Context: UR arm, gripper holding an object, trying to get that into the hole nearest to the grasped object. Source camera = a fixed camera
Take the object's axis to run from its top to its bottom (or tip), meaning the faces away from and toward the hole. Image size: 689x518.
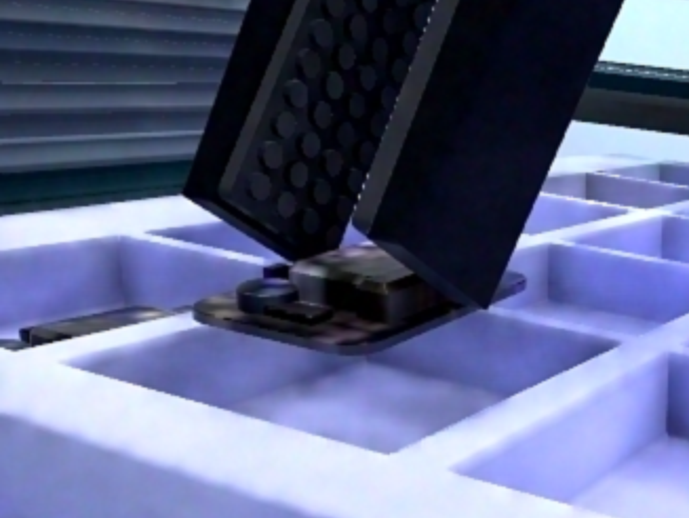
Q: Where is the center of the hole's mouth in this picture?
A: (373, 350)
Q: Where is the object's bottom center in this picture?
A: (373, 299)
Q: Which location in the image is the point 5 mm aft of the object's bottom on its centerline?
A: (372, 262)
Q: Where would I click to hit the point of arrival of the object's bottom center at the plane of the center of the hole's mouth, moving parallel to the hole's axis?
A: (373, 350)
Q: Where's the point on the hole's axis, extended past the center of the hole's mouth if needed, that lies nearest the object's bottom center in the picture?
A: (373, 300)
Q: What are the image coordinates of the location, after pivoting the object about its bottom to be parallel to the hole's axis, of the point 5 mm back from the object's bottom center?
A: (373, 261)
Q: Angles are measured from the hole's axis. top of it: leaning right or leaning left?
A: left
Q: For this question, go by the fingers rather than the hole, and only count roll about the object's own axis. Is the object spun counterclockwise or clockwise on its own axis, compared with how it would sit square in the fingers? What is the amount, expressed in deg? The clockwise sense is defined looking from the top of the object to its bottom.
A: counterclockwise, 2 deg
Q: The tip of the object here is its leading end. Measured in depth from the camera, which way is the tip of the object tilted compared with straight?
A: Away from the camera
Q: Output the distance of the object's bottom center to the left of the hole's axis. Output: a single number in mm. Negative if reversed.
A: -0.1
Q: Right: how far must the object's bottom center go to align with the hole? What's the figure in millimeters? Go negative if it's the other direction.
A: -0.1
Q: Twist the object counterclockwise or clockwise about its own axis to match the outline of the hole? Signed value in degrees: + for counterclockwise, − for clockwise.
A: -1
